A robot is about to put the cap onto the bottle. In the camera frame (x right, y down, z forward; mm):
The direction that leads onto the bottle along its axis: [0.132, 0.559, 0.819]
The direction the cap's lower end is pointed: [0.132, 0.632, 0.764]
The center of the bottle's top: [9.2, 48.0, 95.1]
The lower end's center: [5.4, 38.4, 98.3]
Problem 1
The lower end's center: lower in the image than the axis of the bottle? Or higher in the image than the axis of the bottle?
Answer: higher
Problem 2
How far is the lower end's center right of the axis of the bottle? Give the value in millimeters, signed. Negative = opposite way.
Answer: -3.4
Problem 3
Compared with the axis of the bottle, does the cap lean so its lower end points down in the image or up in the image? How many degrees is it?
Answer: down, 5°
